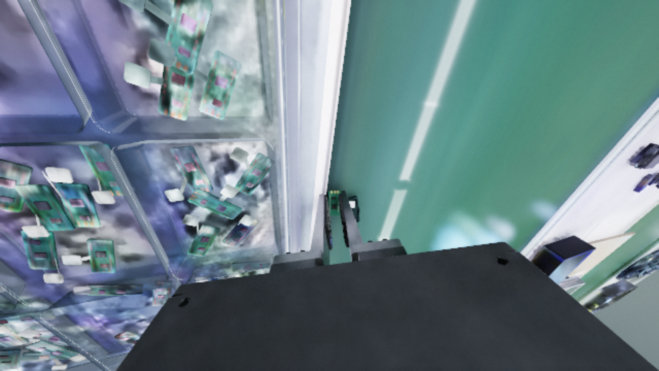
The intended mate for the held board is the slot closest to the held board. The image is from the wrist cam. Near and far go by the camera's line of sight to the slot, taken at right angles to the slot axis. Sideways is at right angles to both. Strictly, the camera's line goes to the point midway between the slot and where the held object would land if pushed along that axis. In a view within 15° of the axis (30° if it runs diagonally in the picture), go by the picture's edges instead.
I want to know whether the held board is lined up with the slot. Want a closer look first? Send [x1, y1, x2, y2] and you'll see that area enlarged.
[260, 140, 370, 250]
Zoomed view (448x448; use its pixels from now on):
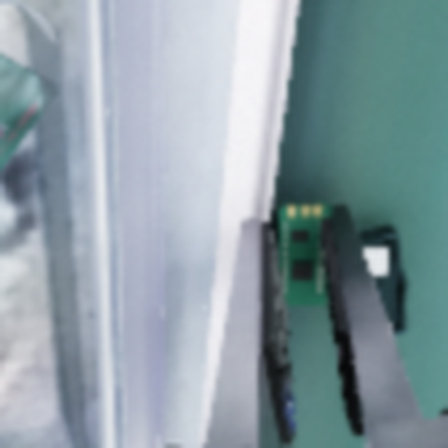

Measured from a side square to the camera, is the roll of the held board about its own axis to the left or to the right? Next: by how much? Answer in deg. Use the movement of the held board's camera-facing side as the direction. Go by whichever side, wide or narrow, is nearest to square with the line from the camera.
6 degrees right

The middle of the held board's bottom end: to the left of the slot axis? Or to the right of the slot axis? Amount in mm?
9.9 mm left

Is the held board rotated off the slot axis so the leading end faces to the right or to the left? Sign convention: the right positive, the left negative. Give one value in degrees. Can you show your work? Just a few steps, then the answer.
Leading end at (303, 255)
10 mm back along its center line: (306, 285)
If it were straight, that would be at (317, 283)
The difference has a component of 10.7 px to the left
At about 4.78 px/mm, that's 10.7 / 4.78 = 2.2 mm
Its tail end leans asin(2.2 / 10) = 13° that way, so its leading end points to the right
Answer: +13

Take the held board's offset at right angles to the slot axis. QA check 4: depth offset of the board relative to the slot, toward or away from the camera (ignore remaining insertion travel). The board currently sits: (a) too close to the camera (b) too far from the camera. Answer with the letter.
a

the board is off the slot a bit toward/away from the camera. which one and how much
toward, 23.4 mm

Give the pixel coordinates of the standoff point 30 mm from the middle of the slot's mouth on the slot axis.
(427, 384)

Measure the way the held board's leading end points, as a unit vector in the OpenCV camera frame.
[-0.05, -0.58, 0.81]

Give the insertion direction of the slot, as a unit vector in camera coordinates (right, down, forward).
[-0.28, -0.53, 0.80]

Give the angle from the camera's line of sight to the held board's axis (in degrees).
41

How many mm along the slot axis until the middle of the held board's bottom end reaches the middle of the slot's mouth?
2.0 mm

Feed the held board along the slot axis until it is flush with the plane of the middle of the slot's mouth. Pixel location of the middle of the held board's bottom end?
(300, 249)
